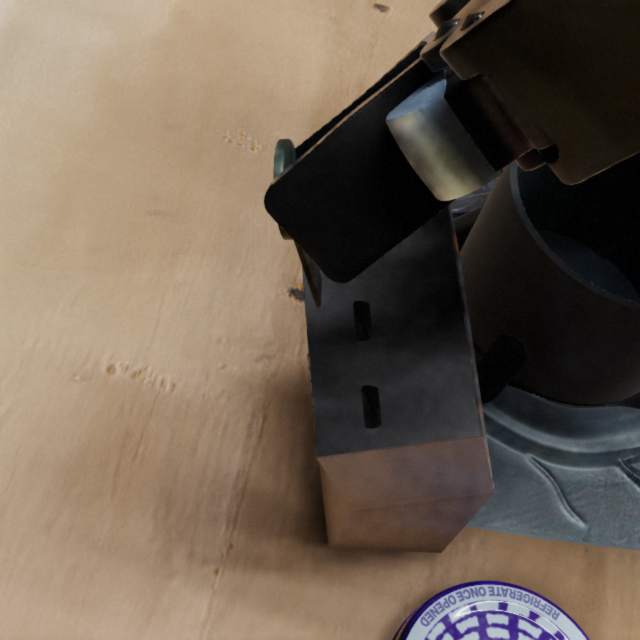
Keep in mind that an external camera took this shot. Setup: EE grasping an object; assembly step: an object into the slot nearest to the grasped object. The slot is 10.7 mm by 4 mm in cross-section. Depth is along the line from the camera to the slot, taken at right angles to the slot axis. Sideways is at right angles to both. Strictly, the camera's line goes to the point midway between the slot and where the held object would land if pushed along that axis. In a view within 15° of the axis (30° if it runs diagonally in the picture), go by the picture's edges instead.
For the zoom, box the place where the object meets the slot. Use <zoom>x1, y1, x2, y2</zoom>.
<zoom>270, 240, 410, 380</zoom>
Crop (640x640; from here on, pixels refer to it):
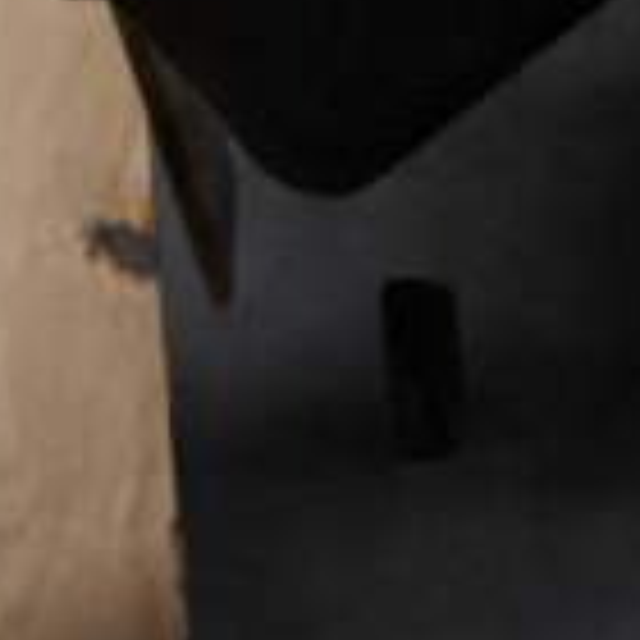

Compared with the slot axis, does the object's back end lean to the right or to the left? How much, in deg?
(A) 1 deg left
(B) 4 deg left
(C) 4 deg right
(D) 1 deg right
C

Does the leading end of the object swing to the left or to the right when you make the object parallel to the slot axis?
right

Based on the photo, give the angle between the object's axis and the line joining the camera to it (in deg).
26

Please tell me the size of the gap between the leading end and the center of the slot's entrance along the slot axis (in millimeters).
20

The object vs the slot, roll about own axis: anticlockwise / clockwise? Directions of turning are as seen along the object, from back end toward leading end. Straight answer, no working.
clockwise

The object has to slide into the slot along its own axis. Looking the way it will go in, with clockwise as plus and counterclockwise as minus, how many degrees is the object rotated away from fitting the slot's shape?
+6°

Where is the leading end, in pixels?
(226, 242)

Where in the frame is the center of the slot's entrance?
(424, 368)

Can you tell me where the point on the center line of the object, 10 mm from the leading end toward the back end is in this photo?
(198, 151)

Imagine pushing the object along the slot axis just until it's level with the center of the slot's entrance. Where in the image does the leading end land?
(301, 400)

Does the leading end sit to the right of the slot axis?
no

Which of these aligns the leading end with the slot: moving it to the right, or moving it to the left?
right

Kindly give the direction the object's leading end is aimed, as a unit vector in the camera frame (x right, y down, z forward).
[0.13, 0.40, 0.91]
